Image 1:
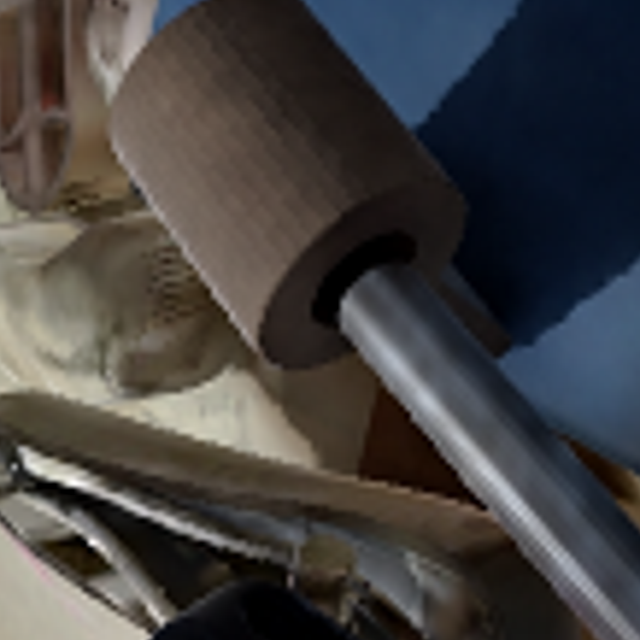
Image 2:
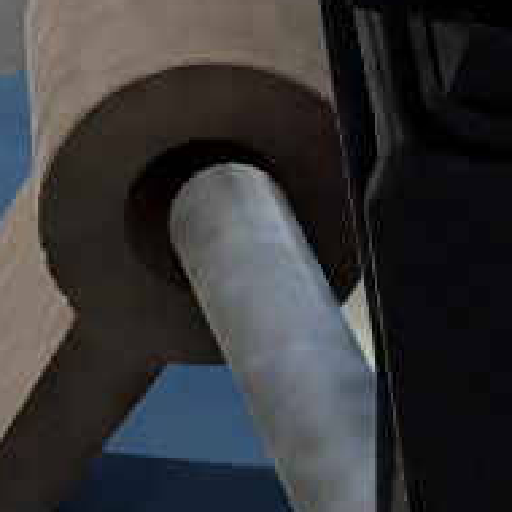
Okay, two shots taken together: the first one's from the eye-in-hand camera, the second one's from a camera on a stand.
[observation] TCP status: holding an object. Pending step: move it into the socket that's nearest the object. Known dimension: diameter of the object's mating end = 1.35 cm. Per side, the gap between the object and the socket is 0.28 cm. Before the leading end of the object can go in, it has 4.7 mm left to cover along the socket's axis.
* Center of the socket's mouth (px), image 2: (208, 216)
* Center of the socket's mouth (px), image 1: (364, 279)
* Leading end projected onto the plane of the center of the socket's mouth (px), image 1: (358, 273)
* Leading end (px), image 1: (374, 294)

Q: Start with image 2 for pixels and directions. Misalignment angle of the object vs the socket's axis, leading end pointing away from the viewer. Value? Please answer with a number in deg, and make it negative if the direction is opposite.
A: 5

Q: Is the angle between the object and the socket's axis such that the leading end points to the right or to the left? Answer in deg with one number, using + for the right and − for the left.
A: -7
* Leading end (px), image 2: (227, 217)
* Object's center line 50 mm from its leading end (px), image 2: (306, 381)
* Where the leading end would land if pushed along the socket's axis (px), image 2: (224, 198)
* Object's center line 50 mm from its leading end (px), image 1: (564, 519)
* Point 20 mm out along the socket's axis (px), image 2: (218, 296)

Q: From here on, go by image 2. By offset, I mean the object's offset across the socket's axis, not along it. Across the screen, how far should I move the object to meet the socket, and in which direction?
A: 2 mm to the left

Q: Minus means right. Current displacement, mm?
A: -2 mm

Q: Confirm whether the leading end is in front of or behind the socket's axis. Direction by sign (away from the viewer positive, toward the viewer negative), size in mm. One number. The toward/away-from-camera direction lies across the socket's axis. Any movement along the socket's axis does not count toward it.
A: -2

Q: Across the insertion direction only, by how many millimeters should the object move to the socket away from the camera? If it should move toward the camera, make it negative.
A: +2 mm
